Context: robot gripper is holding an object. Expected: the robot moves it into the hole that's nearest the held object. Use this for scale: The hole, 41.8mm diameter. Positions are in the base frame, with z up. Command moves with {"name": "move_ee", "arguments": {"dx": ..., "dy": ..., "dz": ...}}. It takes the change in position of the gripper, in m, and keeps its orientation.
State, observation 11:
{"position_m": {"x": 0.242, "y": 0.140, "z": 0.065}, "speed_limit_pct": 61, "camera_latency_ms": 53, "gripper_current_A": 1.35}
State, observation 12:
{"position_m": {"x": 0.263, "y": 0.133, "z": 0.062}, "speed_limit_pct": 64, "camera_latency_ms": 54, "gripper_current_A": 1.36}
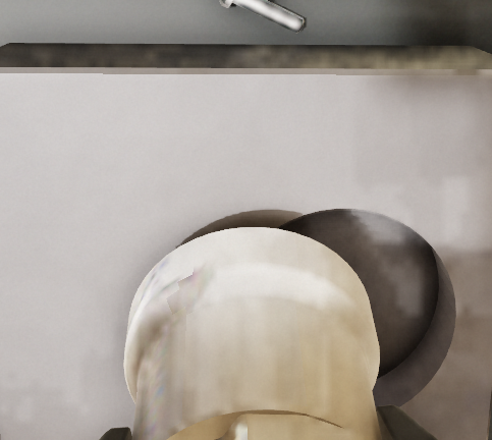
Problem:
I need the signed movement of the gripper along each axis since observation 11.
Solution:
{"x": 0.021, "y": -0.007, "z": -0.003}
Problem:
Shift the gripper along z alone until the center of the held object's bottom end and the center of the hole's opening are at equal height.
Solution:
{"name": "move_ee", "arguments": {"dx": 0.000, "dy": 0.000, "dz": -0.005}}
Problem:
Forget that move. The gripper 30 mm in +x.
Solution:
{"name": "move_ee", "arguments": {"dx": 0.030, "dy": 0.000, "dz": 0.000}}
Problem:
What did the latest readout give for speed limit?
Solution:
64%
